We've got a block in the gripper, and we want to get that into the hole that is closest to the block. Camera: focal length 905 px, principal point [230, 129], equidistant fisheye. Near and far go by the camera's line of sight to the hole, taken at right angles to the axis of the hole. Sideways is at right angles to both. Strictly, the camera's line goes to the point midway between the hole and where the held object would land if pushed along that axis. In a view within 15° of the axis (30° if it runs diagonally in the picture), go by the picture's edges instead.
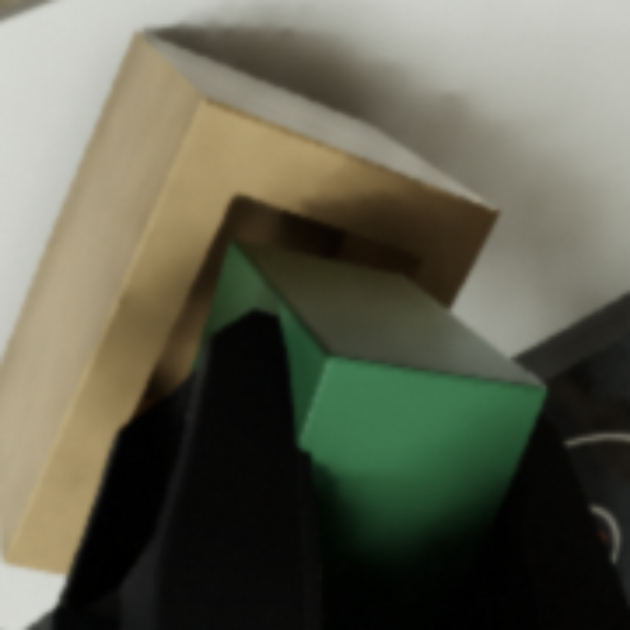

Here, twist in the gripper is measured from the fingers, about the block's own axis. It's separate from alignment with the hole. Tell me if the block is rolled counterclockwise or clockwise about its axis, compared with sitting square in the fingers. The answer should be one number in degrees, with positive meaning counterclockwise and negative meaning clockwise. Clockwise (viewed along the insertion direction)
7
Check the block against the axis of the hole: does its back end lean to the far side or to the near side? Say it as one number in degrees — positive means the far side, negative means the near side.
-7
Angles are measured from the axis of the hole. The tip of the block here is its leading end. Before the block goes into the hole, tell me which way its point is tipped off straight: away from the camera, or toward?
Away
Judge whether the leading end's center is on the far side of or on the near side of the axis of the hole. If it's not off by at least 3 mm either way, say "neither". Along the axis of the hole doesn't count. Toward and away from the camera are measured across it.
neither
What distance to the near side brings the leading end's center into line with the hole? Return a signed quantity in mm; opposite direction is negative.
0.5
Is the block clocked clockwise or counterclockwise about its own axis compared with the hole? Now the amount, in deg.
6° counterclockwise
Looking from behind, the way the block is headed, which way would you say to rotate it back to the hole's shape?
Clockwise.
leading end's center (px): [278, 386]
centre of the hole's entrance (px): [268, 364]
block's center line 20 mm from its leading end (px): [326, 457]
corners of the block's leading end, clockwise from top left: [229, 236], [403, 274], [319, 510], [153, 491]
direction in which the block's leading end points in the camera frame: [-0.24, -0.17, 0.96]
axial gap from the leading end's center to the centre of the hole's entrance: 4.8 mm
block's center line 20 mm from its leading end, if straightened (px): [332, 471]
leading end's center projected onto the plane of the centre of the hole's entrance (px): [267, 368]
